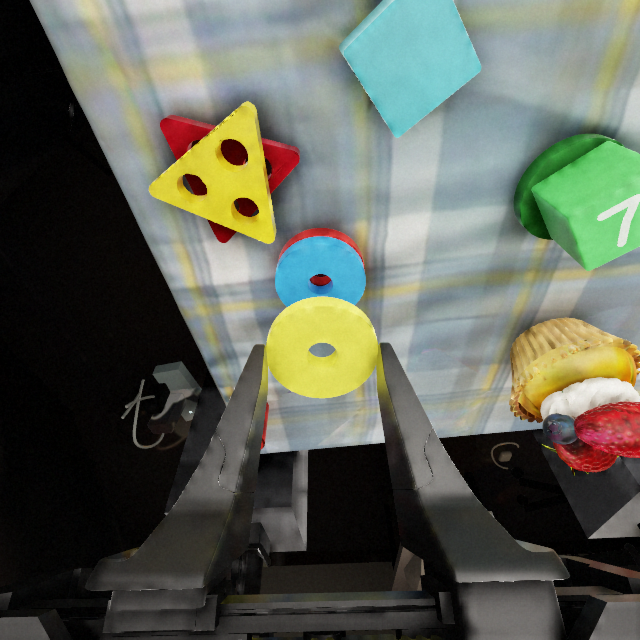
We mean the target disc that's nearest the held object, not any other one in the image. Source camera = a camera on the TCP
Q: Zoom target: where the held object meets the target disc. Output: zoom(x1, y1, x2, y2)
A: zoom(230, 220, 440, 430)
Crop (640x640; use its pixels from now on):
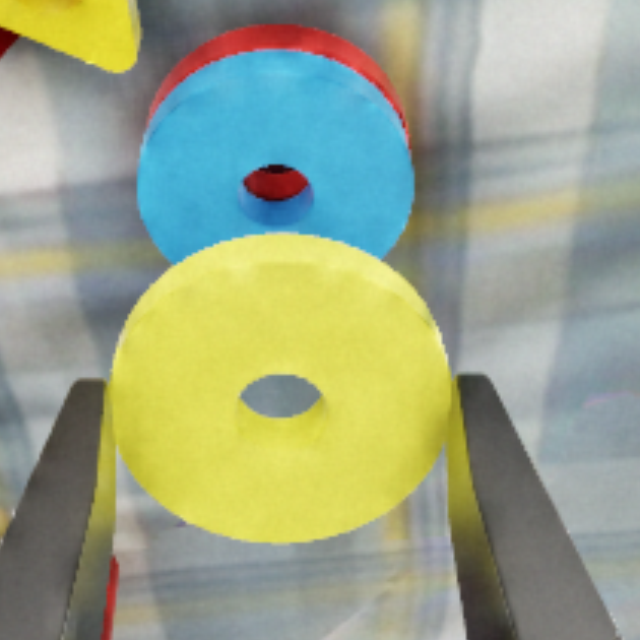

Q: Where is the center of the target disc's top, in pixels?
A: x=275, y=197

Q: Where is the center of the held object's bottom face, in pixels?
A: x=279, y=379

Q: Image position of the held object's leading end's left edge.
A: x=115, y=383

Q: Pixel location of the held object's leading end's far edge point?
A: x=282, y=507

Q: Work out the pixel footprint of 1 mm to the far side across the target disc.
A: 5.2

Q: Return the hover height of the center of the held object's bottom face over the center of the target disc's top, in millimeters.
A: 38.3

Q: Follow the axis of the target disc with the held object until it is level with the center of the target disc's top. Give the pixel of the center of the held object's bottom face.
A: x=276, y=212

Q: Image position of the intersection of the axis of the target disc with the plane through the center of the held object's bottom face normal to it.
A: x=278, y=364

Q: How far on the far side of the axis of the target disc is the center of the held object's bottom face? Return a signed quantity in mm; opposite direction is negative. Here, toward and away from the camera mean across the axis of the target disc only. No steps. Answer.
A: +2.9

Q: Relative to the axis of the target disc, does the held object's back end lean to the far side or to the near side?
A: near side
